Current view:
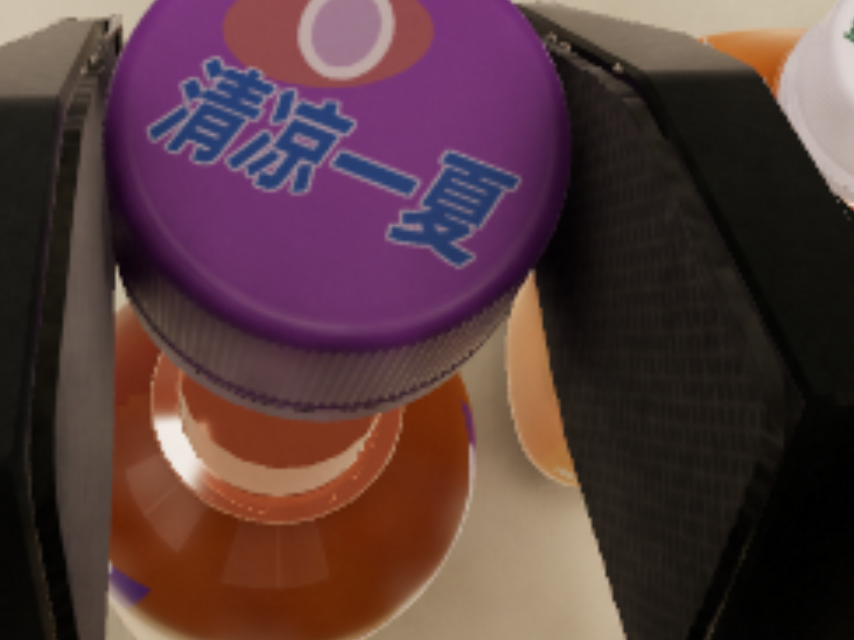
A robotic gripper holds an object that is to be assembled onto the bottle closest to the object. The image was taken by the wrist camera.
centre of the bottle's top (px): (284, 364)
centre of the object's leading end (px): (317, 223)
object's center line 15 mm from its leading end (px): (338, 136)
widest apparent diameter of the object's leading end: 407 px
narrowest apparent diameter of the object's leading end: 376 px
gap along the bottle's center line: 60 mm
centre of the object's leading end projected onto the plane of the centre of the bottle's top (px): (279, 416)

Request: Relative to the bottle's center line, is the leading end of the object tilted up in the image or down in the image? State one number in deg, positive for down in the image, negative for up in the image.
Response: 0

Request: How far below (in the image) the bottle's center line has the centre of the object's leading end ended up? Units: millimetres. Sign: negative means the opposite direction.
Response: 6

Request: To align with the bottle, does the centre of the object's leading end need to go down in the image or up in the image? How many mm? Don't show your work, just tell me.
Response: up, 6 mm
